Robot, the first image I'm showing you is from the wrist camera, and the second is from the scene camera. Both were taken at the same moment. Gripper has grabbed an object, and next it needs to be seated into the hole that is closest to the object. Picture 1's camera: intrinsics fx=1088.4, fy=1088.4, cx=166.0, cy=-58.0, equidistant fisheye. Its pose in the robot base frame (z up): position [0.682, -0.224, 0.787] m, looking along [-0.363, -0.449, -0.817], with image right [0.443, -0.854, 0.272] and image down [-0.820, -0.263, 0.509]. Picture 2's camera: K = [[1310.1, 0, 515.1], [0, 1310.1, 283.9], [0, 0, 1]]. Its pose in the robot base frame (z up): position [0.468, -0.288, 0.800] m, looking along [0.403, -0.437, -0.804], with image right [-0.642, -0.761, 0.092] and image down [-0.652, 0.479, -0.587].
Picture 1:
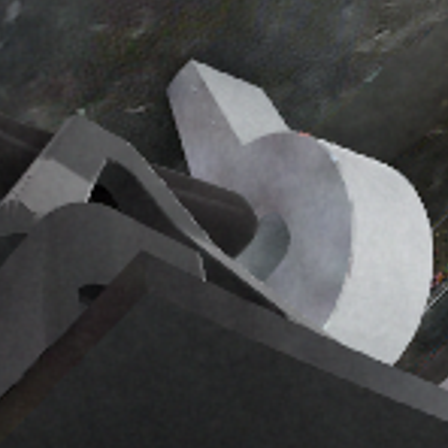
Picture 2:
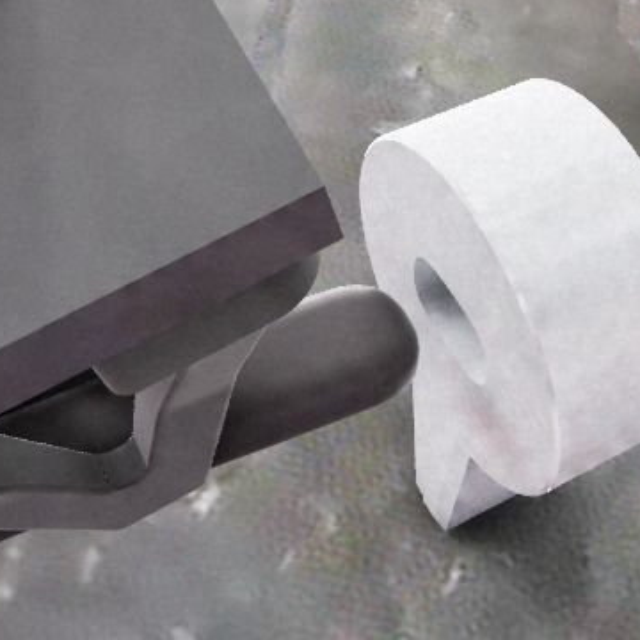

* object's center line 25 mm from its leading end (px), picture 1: (156, 211)
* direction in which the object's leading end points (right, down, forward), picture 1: [0.74, 0.39, 0.54]
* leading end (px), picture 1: (243, 239)
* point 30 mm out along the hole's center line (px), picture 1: (148, 224)
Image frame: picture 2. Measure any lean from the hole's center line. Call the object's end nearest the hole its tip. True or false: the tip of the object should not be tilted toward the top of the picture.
False
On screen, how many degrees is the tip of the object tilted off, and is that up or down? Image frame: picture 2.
3°, down
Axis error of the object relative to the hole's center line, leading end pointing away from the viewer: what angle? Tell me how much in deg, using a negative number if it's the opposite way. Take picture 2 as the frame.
+1
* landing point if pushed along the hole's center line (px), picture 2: (440, 312)
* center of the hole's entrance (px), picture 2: (449, 320)
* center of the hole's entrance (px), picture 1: (256, 256)
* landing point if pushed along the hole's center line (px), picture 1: (261, 244)
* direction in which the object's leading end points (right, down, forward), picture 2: [0.86, -0.32, 0.39]
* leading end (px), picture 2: (409, 326)
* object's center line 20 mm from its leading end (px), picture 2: (284, 372)
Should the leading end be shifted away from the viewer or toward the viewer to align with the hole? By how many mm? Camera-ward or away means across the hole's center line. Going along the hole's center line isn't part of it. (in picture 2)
2.3 mm toward
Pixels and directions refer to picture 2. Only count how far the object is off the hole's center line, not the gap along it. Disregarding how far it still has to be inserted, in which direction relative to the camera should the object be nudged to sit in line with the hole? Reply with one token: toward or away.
toward
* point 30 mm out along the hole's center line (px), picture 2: (265, 403)
